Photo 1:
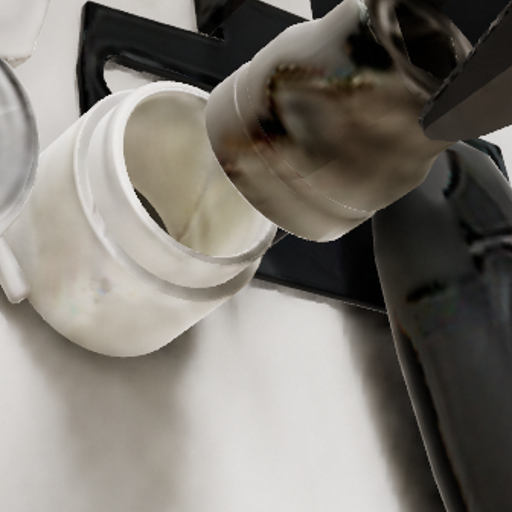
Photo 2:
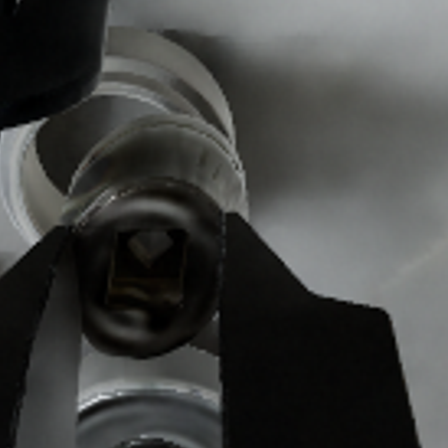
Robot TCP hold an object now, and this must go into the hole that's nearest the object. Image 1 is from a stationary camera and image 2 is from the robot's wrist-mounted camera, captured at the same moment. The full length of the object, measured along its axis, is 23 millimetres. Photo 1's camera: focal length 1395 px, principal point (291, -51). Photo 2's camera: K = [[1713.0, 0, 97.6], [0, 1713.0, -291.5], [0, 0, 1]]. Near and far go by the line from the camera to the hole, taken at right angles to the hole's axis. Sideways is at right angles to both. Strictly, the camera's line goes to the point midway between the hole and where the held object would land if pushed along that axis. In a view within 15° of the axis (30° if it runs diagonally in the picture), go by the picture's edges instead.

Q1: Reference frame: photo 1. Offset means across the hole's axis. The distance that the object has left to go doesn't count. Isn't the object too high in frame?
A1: No
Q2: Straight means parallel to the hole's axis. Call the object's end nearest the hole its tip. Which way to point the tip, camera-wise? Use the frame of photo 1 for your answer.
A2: Away from the camera.
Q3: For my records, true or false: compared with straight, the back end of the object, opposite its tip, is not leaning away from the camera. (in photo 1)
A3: False
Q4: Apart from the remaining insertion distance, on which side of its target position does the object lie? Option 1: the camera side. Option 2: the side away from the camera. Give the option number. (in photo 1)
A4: 1
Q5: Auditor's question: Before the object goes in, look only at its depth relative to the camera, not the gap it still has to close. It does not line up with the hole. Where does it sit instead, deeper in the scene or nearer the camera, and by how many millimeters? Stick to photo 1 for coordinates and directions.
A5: Nearer the camera, 1.9 mm
